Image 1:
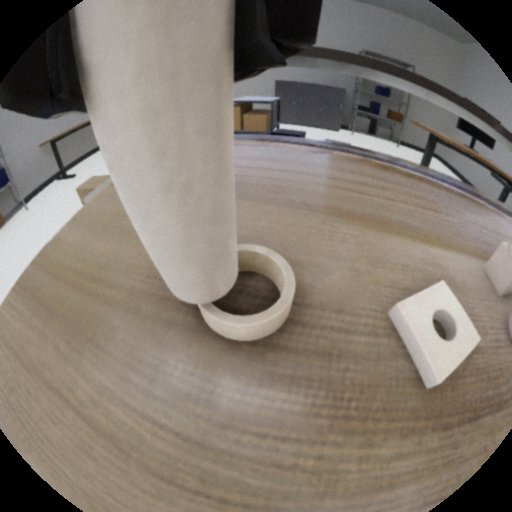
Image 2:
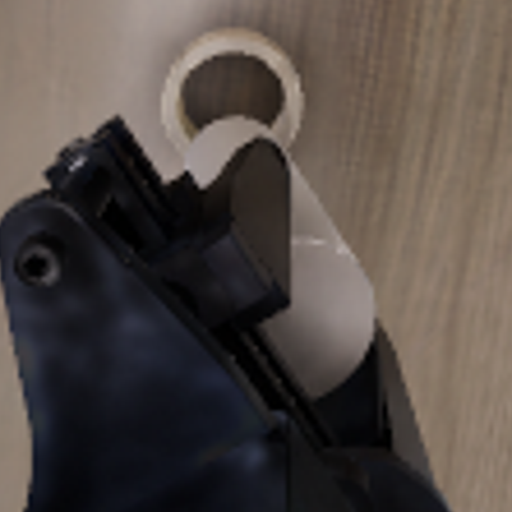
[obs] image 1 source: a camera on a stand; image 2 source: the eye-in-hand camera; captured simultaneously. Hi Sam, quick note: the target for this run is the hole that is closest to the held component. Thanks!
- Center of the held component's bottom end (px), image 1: [201, 270]
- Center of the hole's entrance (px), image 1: [243, 278]
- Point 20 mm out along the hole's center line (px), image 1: [241, 240]
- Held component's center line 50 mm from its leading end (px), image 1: [171, 150]
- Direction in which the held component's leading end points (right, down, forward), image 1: [-0.04, 0.59, 0.80]
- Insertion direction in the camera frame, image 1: [0.00, 0.69, 0.72]
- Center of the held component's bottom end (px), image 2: [234, 166]
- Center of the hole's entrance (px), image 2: [232, 106]
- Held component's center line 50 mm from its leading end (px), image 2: [260, 233]
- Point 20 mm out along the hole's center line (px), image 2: [231, 127]
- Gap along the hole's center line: 3.0 mm
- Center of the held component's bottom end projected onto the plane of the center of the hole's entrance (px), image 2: [234, 163]
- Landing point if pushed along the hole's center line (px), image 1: [202, 275]

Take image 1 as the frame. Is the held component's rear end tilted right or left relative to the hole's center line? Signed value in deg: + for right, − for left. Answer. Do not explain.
0

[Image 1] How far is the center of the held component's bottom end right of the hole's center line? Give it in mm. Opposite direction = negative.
-16.0

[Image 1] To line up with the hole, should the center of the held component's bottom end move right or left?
Right

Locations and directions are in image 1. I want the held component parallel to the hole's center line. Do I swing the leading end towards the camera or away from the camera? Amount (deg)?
Towards, 8°

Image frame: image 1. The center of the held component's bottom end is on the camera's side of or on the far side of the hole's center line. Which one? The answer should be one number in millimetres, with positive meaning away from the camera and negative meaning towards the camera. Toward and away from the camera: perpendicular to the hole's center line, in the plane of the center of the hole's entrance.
+5.2

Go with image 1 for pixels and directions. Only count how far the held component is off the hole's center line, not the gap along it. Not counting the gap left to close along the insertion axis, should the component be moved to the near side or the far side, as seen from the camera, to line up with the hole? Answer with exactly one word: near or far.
near
